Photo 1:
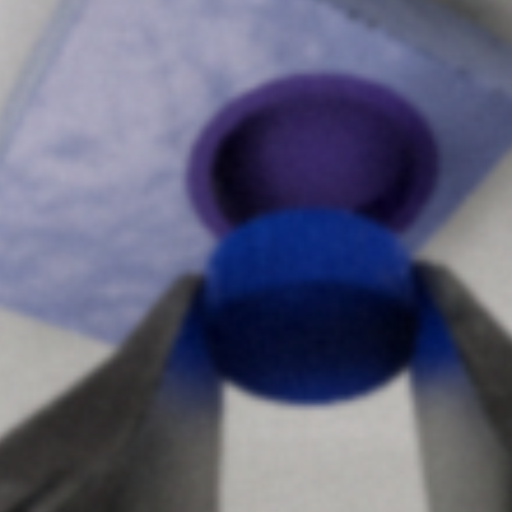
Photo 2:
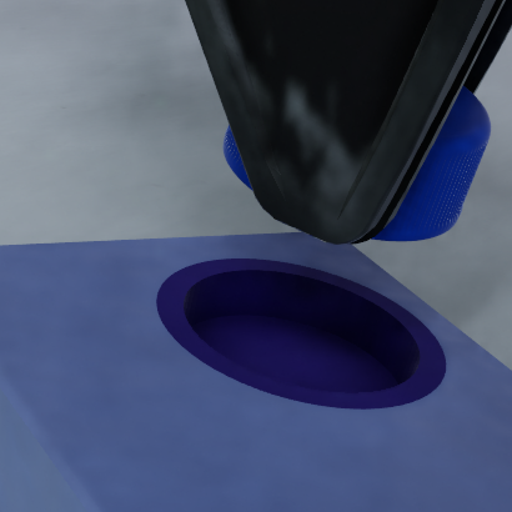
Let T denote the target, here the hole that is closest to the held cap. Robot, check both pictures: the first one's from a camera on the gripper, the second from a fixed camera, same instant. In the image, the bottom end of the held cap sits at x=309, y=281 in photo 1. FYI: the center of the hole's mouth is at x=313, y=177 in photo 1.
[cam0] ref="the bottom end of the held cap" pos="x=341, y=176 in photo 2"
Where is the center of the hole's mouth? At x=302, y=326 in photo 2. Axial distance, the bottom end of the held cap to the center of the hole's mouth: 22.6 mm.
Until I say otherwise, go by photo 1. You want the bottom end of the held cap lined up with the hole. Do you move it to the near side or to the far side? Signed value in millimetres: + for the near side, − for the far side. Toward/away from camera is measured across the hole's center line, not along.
0
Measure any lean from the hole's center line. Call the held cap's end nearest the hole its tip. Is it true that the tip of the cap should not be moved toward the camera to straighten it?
Yes
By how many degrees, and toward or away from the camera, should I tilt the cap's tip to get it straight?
4 degrees, away from the camera.
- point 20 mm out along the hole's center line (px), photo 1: x=326, y=265
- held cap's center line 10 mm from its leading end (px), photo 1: x=311, y=336
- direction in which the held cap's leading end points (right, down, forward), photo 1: [-0.04, -0.73, 0.68]
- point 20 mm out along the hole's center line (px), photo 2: x=341, y=189
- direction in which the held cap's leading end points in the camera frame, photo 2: [-0.24, 0.74, 0.62]
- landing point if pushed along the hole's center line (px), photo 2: x=296, y=334
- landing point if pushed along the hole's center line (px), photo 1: x=296, y=180
